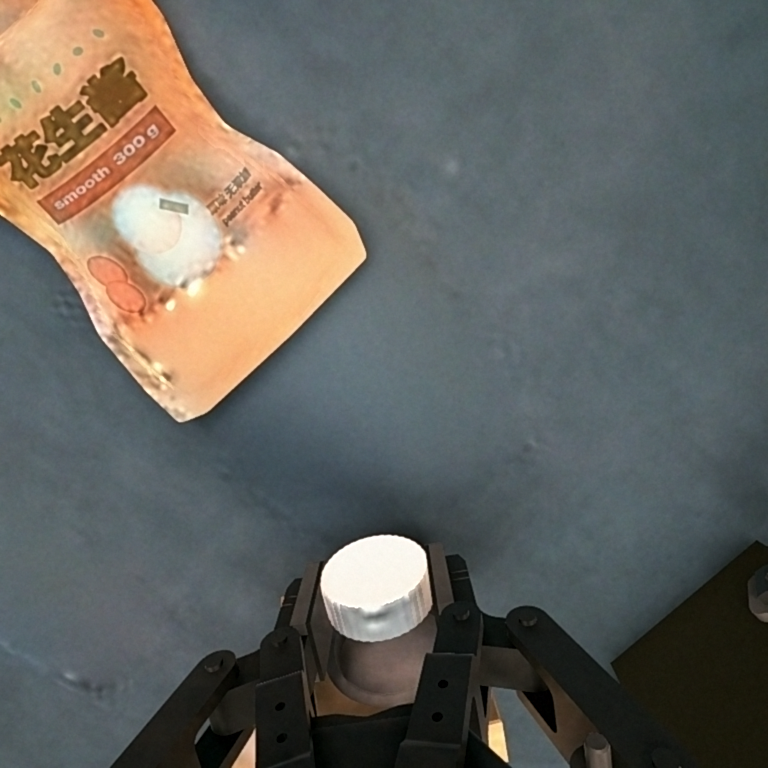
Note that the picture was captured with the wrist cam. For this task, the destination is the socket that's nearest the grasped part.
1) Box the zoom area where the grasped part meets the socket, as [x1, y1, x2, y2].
[270, 518, 520, 768]
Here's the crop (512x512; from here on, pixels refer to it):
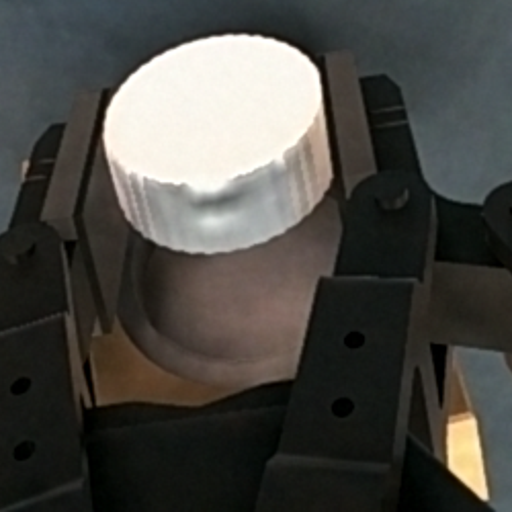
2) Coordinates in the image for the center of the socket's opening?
x=246, y=245
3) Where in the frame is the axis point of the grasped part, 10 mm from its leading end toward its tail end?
x=216, y=120
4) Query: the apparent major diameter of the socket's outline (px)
239 px
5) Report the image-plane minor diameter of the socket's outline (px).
203 px
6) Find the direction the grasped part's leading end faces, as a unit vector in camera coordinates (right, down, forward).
[0.18, 0.93, 0.32]
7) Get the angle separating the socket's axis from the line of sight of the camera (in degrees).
38.3 degrees
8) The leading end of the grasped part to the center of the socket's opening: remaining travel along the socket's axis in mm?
17.0 mm
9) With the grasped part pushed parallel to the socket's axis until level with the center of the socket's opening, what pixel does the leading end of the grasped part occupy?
x=245, y=230
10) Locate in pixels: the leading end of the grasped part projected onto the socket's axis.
x=228, y=181
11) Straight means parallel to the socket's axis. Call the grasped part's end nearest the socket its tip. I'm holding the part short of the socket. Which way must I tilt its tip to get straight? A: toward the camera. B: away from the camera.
B
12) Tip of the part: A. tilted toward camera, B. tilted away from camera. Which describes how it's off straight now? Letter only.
A
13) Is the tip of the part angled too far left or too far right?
Too far left
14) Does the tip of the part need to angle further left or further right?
Further right
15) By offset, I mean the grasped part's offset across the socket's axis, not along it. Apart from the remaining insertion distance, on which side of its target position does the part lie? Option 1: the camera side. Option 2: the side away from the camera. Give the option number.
2
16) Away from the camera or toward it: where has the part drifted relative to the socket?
Away from it
